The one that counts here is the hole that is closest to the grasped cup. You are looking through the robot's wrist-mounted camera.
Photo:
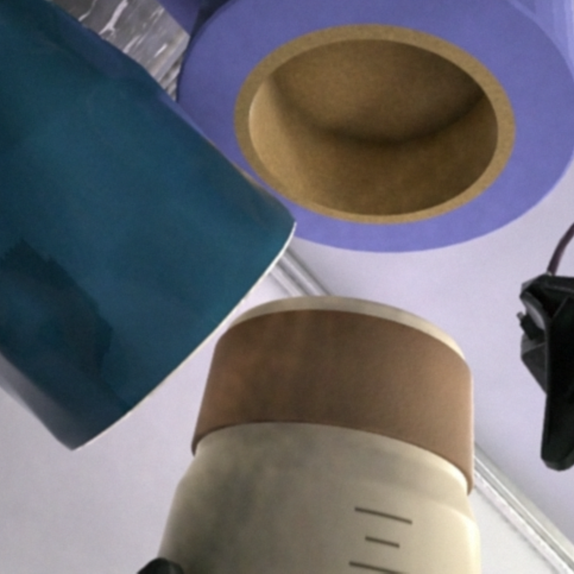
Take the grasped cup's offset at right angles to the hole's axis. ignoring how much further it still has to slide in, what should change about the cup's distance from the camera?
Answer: make it closer

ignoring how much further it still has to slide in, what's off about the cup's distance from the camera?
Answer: it's too far

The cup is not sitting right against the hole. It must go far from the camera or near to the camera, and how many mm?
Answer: Near to the camera, by 21.4 mm.
